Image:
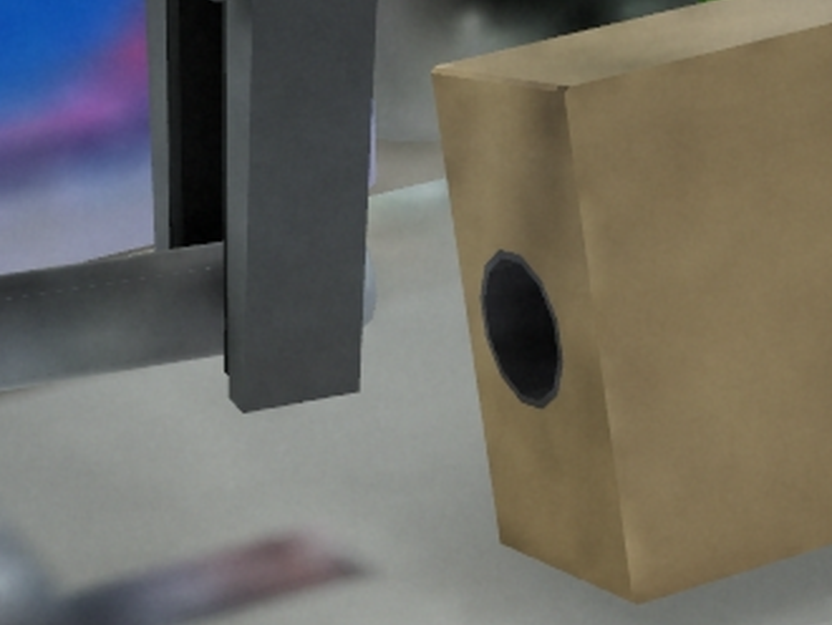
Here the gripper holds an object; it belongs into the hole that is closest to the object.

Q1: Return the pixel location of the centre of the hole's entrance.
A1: [520, 329]
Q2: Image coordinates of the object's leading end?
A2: [358, 277]
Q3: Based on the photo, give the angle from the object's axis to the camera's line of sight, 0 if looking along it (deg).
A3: 67
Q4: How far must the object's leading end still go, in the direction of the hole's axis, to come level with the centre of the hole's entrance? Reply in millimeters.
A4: 18.2 mm
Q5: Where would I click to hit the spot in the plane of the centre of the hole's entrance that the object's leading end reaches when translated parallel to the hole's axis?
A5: [505, 238]
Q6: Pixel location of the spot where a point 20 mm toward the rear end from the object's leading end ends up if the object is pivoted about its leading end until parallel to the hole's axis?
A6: [191, 320]
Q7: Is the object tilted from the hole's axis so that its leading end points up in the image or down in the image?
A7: Down
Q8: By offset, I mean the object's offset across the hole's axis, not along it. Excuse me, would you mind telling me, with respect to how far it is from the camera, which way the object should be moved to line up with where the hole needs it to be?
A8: Farther from the camera
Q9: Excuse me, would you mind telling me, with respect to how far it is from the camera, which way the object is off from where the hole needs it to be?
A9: Too near the camera
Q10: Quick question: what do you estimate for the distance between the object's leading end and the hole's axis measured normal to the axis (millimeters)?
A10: 10.4
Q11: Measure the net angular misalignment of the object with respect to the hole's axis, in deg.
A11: 5
